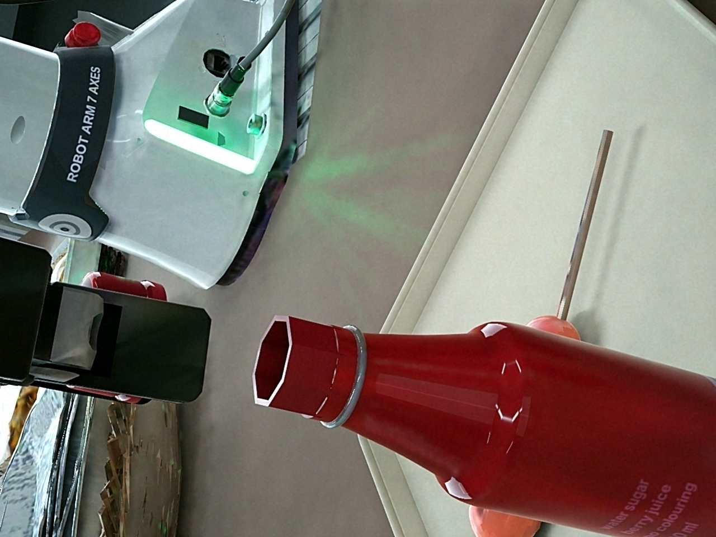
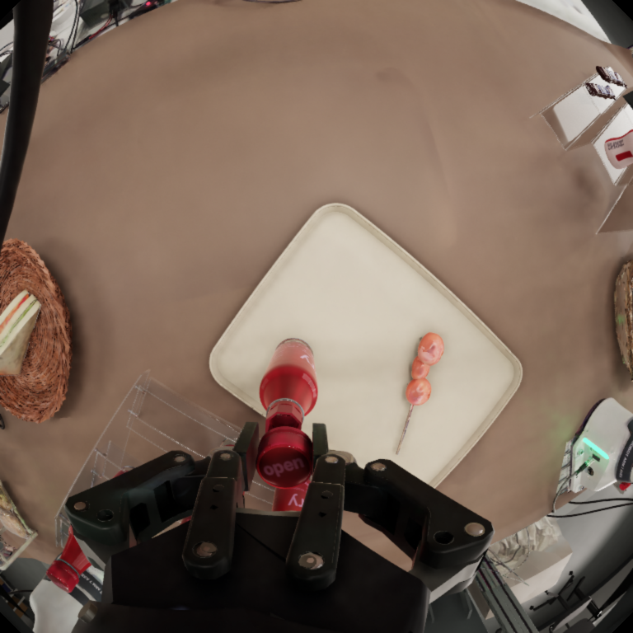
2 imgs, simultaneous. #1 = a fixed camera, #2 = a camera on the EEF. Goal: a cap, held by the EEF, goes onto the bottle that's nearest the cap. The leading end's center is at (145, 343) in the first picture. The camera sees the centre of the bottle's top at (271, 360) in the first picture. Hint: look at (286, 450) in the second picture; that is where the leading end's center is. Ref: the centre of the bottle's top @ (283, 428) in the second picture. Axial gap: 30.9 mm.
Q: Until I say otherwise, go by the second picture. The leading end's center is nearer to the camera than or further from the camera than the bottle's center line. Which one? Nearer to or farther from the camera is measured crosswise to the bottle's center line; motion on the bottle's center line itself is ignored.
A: Nearer
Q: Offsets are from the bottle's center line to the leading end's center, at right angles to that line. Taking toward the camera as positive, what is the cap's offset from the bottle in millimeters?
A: 3.0 mm
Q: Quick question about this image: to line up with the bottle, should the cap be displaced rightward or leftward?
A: It should be displaced leftward.
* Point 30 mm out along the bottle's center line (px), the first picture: (156, 332)
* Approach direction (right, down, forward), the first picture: [0.89, 0.24, 0.38]
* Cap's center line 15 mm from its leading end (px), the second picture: (284, 465)
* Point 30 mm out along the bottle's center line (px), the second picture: (279, 453)
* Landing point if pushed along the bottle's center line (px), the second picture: (288, 424)
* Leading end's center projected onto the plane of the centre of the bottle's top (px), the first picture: (264, 370)
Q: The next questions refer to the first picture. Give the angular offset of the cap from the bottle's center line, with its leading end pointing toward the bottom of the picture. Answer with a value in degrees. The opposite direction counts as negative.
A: -1
